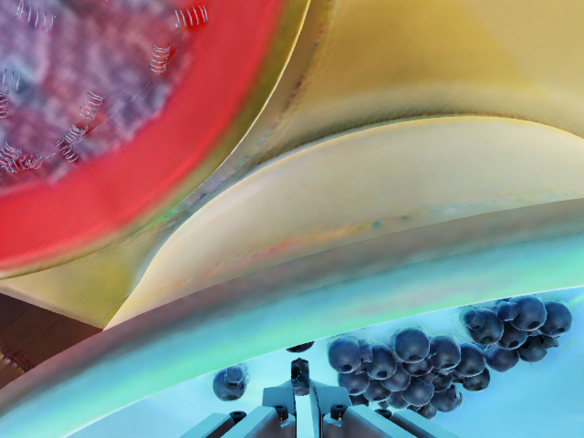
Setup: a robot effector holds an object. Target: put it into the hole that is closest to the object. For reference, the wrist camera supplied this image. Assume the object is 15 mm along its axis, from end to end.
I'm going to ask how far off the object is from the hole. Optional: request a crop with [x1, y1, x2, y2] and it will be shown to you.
[240, 330, 340, 430]
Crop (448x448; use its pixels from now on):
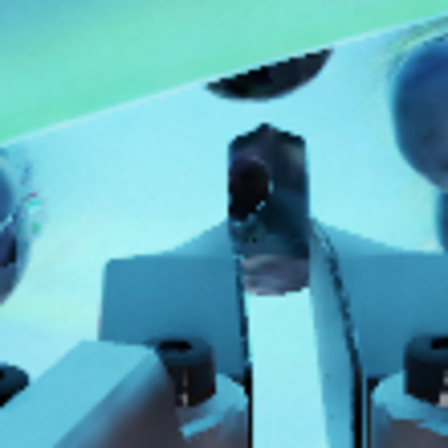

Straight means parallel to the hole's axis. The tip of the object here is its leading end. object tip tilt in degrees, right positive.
5

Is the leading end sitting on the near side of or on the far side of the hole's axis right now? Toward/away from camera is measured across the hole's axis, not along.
Far side

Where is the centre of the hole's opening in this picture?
(261, 74)

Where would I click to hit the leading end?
(266, 128)

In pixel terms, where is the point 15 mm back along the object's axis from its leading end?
(271, 272)

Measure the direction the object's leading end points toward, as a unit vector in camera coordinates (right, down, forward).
[-0.02, -0.73, 0.68]

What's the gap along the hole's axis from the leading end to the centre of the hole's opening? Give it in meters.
0.0032 m

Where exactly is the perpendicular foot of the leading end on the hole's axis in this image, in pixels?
(266, 103)

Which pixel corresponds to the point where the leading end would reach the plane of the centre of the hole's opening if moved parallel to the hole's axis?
(262, 99)
